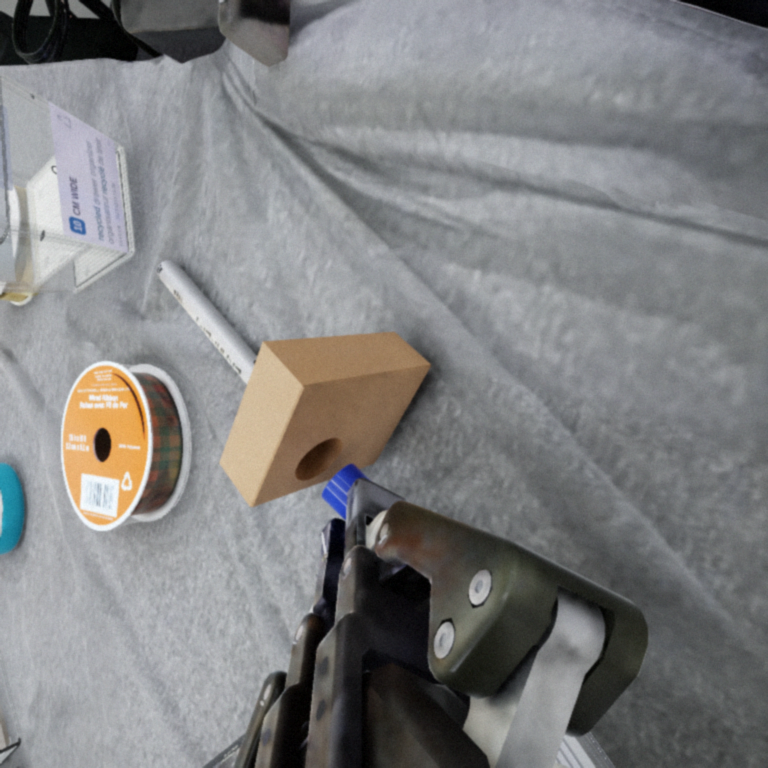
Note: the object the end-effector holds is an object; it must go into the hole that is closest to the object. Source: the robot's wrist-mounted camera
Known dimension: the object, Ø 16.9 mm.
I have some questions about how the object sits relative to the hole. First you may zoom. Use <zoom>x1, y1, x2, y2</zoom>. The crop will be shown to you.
<zoom>280, 420, 380, 520</zoom>
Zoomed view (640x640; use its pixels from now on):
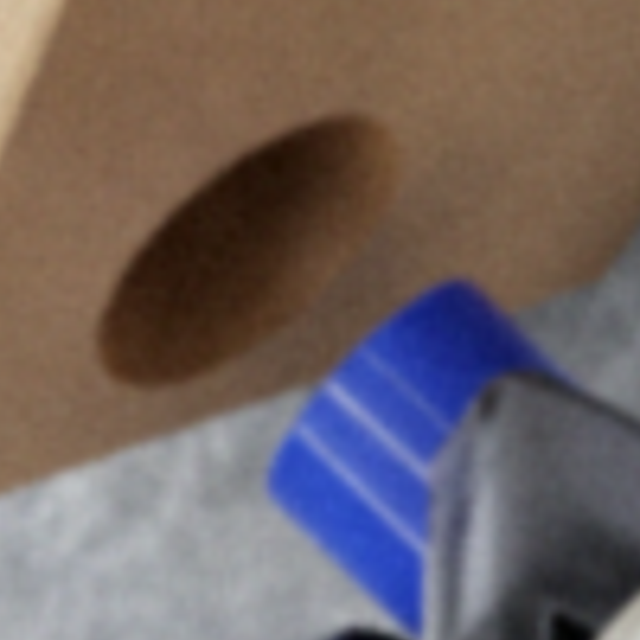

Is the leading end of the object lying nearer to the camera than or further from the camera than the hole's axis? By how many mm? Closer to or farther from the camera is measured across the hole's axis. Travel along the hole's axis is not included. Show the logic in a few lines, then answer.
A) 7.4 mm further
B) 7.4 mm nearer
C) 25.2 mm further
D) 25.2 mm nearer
Leading end at [369, 386], hole at [253, 253]
Gap along the axis ≈ 7.8 mm
Pushed straight in, it lands at [290, 292]
Its miss has a component of 54.3 px further from the camera
Scale that way ≈ 7.37 px/mm
Offset = 54.3 / 7.37 = 7.4 mm
So: A

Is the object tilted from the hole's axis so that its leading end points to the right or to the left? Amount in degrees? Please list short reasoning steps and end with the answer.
Leading end at [369, 386]
10 mm back along its center line: [492, 504]
If it were straight, that would be at [474, 512]
The difference has a component of 18.7 px to the right
At about 17.92 px/mm, that's 18.7 / 17.92 = 1.0 mm
Its back end leans asin(1.0 / 10) = 6° that way, so its leading end points to the left
So: left, 6 deg

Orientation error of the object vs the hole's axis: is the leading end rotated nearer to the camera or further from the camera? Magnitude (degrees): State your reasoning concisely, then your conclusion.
If it were straight, the object would be seen about 67° from end-on
It's seen about 76° from end-on
Its back end leans 76 - 67 = 9° further from the camera, so its leading end points nearer to the camera
So: nearer, 9 deg
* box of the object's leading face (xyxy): [263, 275, 472, 497]
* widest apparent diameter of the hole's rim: 374 px
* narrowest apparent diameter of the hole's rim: 160 px
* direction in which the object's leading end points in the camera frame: [-0.73, -0.61, 0.30]
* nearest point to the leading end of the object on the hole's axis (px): [334, 350]
